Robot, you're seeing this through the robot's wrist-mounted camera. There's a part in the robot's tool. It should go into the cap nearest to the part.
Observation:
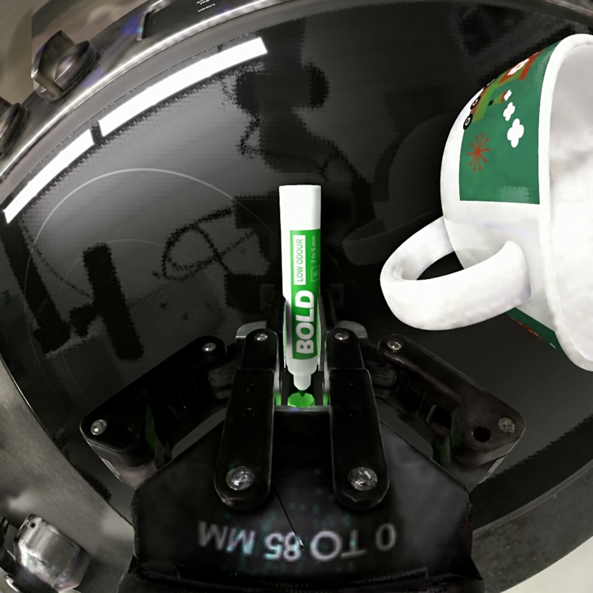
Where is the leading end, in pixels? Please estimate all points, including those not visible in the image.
(302, 395)
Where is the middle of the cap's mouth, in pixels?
(301, 399)
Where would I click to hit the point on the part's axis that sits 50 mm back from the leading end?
(301, 315)
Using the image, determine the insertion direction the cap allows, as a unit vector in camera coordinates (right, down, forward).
[0.01, 0.95, 0.30]
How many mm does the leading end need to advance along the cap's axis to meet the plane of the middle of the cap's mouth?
0.8 mm
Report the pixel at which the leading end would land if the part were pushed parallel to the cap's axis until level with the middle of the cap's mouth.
(302, 396)
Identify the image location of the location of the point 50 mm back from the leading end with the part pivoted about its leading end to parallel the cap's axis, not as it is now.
(302, 314)
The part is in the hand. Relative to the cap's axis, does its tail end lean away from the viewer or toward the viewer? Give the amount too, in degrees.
Toward, 2°
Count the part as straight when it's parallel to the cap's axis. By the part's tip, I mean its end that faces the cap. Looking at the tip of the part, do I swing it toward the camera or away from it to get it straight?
Toward
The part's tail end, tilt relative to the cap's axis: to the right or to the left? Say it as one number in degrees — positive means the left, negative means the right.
0
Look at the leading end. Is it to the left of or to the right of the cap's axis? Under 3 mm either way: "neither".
neither
